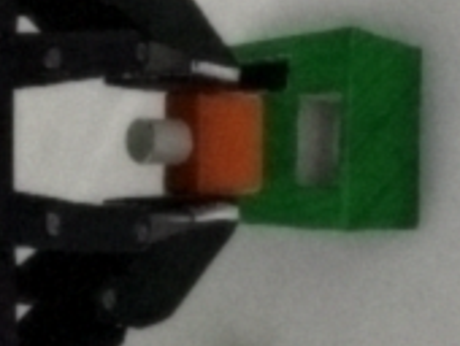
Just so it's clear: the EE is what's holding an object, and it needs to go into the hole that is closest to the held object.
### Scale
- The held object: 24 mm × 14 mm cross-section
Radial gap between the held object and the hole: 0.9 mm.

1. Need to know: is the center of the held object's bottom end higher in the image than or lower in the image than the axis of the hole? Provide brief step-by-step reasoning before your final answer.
Leading end at (246, 143), hole at (316, 139)
Gap along the axis ≈ 26.2 mm
Pushed straight in, it lands at (316, 150)
Its miss has a component of 10.7 px toward the bottom of the picture
Scale that way ≈ 3.56 px/mm
Offset = 10.7 / 3.56 = 3.0 mm
Answer: lower
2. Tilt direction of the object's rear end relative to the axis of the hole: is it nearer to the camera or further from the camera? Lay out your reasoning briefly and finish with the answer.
If it were straight, the object would be seen about 49° from end-on
It's seen about 41° from end-on
Its rear end leans 49 - 41 = 8° nearer to the camera, so its leading end points further from the camera
Answer: nearer
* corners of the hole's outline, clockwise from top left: (297, 94), (339, 91), (336, 187), (294, 186)
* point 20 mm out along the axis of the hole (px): (264, 133)
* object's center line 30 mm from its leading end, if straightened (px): (149, 132)
